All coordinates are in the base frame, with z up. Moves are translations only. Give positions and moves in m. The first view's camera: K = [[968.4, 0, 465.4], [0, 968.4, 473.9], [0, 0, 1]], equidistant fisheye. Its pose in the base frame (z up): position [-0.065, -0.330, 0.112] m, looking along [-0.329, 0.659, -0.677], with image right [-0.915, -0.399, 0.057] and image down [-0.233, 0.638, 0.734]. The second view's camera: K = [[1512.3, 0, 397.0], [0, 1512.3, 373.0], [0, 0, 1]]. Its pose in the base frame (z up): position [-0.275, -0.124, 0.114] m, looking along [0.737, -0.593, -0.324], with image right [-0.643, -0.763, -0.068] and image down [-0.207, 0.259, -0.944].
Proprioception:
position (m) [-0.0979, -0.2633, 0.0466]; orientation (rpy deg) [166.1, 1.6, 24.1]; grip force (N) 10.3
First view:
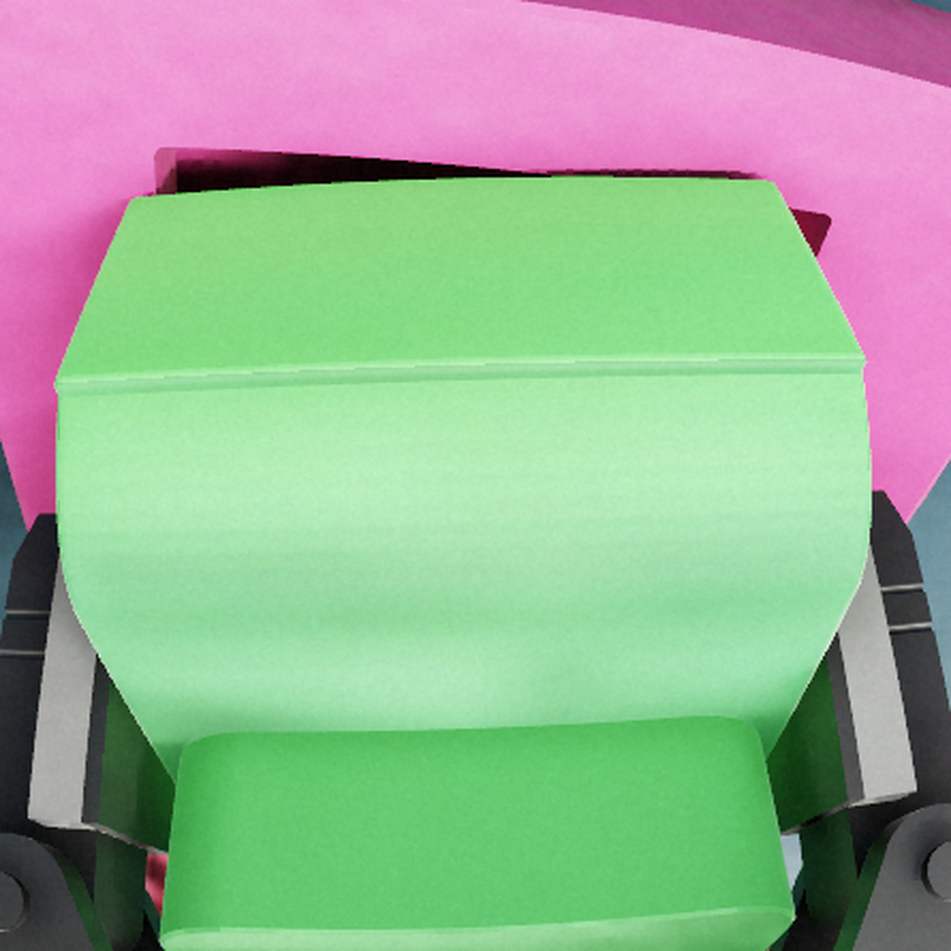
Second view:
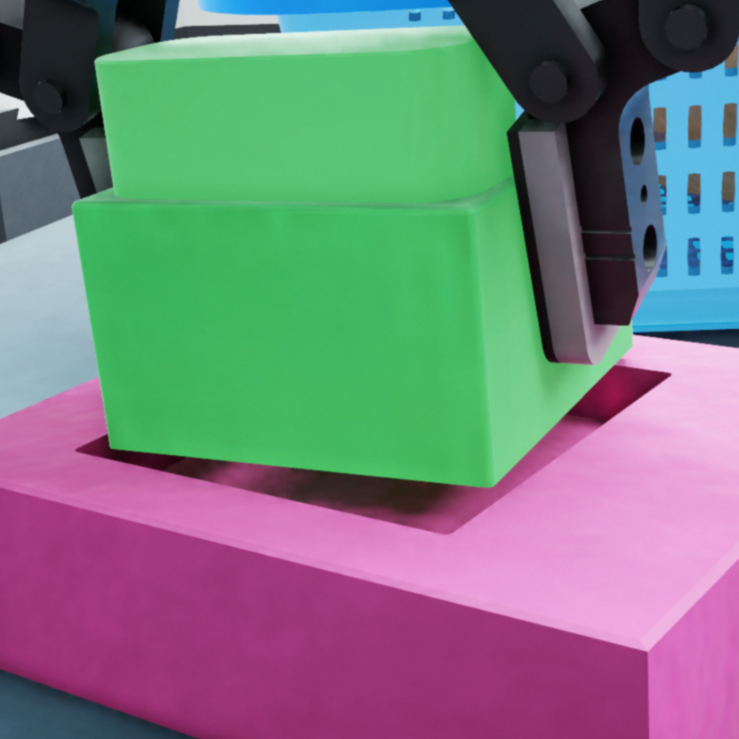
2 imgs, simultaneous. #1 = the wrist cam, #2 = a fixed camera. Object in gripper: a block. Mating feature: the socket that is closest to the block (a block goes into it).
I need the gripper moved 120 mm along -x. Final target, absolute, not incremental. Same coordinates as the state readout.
[-0.2179, -0.2633, 0.0466]
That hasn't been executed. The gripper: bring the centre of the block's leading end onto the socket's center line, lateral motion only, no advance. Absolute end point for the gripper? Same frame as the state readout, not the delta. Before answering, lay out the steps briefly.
Now at [-0.0979, -0.2633, 0.0466]
Move by [-0.0019, 0.0022, 0.0000]
x: -0.0979 - 0.0019 = -0.0998
y: -0.2633 + 0.0022 = -0.2611
z: 0.0466 + 0.0000 = 0.0466
So: [-0.0998, -0.2611, 0.0466]
